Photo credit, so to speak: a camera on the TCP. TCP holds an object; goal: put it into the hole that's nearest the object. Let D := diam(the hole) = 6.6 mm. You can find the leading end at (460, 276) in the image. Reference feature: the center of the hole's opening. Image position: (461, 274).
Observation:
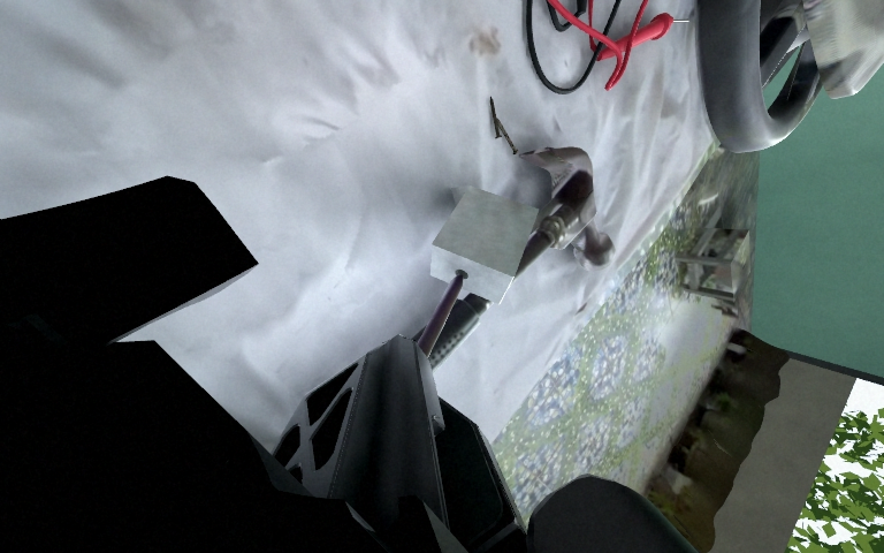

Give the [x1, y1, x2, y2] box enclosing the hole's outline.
[455, 269, 468, 279]

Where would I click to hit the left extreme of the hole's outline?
(455, 271)

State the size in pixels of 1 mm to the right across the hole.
2.2

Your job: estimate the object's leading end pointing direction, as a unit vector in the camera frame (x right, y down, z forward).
[0.39, -0.68, 0.62]

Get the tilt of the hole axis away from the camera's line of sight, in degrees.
55 degrees

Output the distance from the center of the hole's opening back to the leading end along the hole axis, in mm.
1.1 mm

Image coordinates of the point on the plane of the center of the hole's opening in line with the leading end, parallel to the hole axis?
(461, 274)

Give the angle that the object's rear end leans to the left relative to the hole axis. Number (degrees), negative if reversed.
0

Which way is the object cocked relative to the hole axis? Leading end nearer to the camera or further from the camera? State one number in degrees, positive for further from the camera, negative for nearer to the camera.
5

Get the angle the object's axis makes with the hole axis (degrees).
5 degrees
